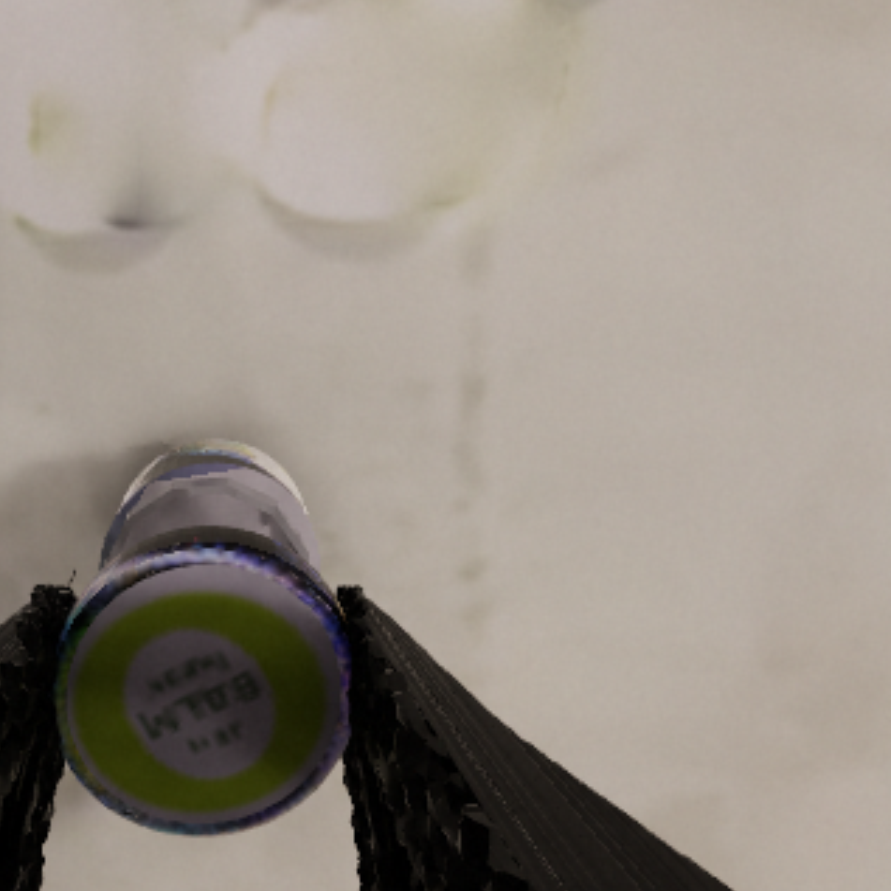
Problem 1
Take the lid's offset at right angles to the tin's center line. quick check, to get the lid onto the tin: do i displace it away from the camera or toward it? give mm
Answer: toward the camera, 2 mm
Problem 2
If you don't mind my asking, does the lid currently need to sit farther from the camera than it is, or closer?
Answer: closer
